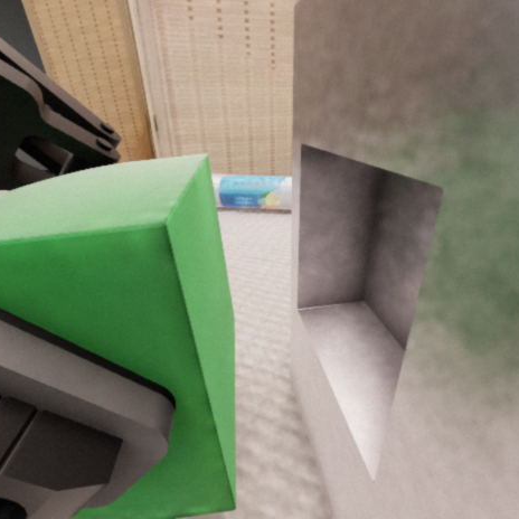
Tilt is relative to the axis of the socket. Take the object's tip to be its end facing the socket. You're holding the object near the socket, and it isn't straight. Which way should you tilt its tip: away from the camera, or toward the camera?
away
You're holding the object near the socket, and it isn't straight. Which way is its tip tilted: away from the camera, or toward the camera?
toward
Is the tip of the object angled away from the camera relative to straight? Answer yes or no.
no
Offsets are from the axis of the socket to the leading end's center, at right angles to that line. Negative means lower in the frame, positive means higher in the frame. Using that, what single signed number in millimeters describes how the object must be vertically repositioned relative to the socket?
+1.0 mm
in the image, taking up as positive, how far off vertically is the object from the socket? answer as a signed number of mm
-1.0 mm
